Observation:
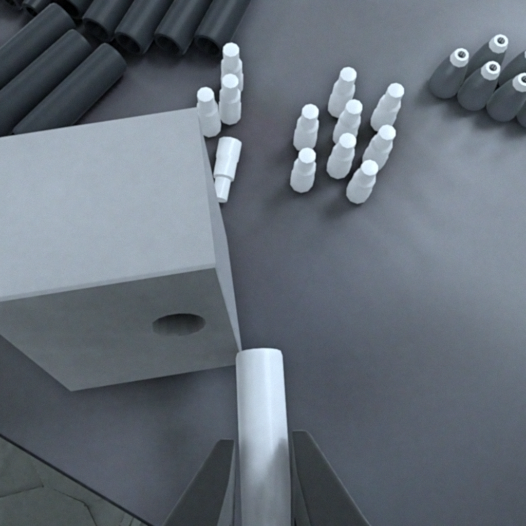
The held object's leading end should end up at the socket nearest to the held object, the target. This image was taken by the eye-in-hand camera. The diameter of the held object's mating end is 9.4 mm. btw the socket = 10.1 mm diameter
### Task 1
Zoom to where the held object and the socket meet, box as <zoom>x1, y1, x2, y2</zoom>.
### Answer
<zoom>40, 206, 360, 526</zoom>
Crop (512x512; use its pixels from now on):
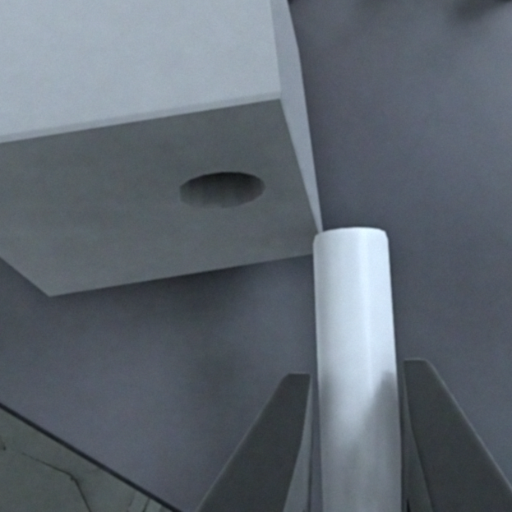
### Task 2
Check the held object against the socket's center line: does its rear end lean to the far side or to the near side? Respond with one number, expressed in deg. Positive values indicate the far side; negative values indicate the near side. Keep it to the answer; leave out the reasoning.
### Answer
10
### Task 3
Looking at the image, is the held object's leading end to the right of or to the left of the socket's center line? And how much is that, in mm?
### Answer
14.9 mm right
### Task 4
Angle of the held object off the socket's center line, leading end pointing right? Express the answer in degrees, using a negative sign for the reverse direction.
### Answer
5
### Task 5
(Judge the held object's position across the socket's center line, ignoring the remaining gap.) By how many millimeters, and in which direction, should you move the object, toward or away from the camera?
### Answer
12.7 mm toward the camera
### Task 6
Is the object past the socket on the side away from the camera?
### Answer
Yes
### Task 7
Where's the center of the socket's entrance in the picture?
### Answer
(221, 190)
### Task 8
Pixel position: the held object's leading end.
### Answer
(350, 235)
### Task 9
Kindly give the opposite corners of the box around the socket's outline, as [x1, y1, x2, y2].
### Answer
[177, 171, 264, 208]
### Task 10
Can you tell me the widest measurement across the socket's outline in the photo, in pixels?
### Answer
88
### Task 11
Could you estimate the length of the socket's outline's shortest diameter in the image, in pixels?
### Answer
36
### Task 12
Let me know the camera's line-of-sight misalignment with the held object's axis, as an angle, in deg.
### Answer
79
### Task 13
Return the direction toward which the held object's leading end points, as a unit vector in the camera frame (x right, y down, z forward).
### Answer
[-0.05, -0.94, 0.35]
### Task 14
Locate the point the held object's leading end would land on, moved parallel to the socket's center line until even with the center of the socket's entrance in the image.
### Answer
(347, 216)
